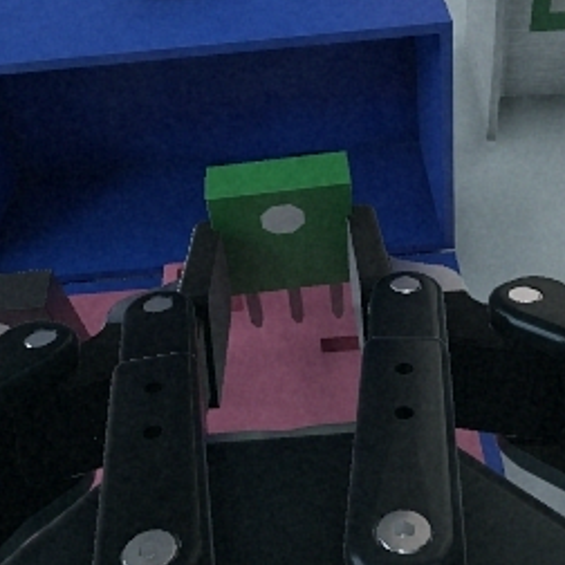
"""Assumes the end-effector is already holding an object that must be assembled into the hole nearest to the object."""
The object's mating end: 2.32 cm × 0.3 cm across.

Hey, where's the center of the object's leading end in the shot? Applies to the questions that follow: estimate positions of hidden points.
[298, 321]
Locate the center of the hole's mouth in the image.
[370, 341]
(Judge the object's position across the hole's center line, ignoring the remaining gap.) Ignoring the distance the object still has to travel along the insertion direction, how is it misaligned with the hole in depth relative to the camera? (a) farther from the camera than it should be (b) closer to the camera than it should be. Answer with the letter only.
a
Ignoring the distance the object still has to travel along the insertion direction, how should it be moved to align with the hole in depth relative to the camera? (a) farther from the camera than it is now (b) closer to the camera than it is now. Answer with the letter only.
b
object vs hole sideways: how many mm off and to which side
17.0 mm, left
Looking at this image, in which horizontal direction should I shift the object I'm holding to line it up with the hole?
To the right.
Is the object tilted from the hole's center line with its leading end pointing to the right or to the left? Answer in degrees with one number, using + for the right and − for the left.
-0.5
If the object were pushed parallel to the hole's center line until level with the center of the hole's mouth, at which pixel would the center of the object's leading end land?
[301, 339]
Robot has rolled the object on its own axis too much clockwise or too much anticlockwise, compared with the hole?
anticlockwise
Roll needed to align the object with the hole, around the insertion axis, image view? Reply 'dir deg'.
cw 2.7
